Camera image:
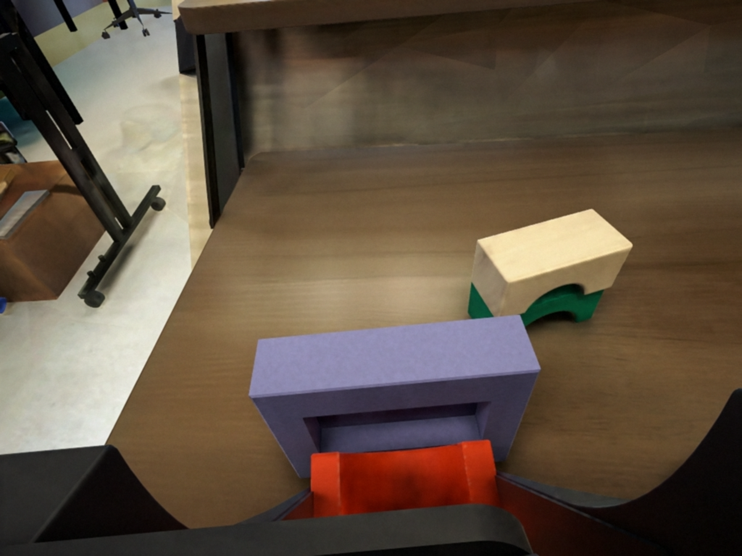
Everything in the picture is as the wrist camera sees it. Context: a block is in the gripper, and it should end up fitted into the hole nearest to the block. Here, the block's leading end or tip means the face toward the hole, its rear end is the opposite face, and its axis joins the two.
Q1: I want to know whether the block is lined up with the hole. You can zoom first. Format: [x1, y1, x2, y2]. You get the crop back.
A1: [140, 156, 540, 556]
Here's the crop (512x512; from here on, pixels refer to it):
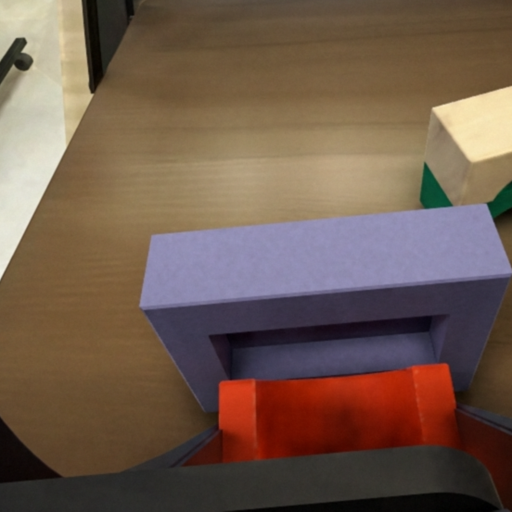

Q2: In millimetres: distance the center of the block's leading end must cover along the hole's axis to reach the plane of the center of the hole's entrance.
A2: 6 mm

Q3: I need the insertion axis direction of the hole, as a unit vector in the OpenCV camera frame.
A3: [-0.05, -0.71, 0.70]

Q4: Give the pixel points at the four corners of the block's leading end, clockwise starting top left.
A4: (218, 379), (448, 362), (429, 372), (235, 386)

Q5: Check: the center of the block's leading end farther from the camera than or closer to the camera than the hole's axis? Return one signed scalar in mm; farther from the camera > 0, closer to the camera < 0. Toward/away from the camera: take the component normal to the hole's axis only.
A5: 2

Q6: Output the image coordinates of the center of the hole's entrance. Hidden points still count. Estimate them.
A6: (331, 351)

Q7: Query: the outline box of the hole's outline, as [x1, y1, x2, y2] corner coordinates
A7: [207, 313, 450, 383]

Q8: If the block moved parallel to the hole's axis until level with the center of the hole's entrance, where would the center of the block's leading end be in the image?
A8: (330, 355)

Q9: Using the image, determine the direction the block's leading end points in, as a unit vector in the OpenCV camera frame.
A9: [-0.06, -0.89, 0.46]

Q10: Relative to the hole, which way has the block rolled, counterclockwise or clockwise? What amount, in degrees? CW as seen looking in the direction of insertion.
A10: Clockwise, 1°

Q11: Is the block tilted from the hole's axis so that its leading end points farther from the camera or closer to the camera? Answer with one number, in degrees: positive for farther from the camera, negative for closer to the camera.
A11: -17

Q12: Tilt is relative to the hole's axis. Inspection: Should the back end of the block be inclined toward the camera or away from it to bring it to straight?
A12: The back end should be inclined 17° toward the camera.

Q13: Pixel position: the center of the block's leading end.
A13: (332, 375)
